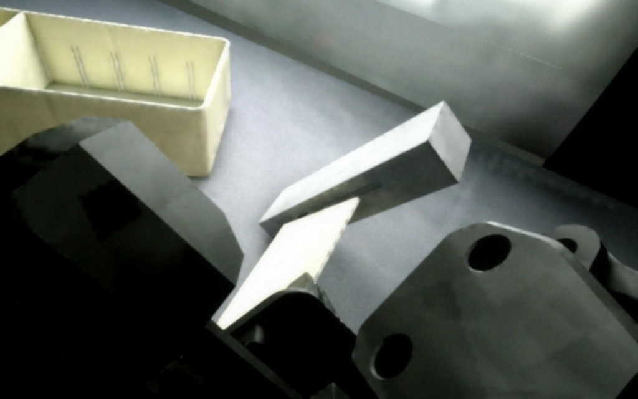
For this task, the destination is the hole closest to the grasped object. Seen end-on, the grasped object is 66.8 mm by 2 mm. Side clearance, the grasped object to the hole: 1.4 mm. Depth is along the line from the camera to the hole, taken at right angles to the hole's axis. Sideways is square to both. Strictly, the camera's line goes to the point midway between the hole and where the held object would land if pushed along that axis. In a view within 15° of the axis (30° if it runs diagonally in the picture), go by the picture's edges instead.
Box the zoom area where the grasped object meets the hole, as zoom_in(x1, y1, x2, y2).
zoom_in(230, 120, 420, 310)
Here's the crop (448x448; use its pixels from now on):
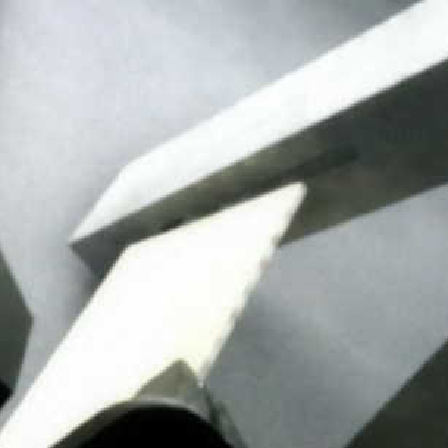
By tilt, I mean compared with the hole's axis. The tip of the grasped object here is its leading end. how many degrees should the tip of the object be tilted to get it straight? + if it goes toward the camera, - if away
-4°
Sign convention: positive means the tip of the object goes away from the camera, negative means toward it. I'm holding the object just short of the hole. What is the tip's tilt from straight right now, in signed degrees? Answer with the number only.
-4
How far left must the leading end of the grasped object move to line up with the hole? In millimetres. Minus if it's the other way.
-5.4
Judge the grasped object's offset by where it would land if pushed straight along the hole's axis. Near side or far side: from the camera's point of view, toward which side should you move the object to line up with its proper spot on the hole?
Near side
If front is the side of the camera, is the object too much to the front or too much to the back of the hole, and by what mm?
Too much to the back, 3.3 mm.
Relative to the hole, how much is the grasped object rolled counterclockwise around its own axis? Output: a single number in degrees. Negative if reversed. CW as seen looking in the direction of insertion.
-1
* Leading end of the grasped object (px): (209, 220)
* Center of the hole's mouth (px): (249, 196)
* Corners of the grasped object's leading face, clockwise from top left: (128, 247), (301, 182), (306, 188), (133, 252)
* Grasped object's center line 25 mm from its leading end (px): (163, 293)
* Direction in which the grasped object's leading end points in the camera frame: [0.42, -0.66, 0.62]
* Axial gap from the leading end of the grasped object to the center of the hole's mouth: 11.5 mm
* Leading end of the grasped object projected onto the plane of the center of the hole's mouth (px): (227, 192)
